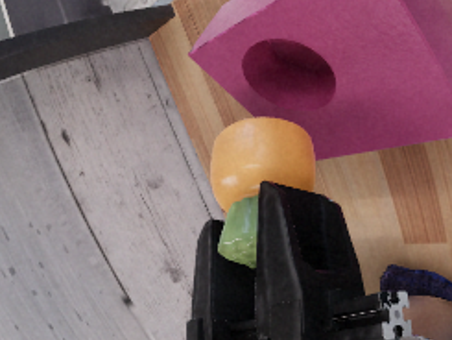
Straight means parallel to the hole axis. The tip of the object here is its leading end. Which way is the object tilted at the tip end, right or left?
Left
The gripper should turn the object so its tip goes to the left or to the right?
So the tip goes to the right.
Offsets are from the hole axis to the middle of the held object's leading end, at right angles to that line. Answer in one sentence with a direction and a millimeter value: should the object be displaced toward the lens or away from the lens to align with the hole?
It should be displaced 9.2 mm toward the lens.
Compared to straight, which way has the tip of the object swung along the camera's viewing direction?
Away from the camera
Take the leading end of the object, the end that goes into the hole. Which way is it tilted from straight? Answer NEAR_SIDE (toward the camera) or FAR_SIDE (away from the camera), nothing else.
FAR_SIDE
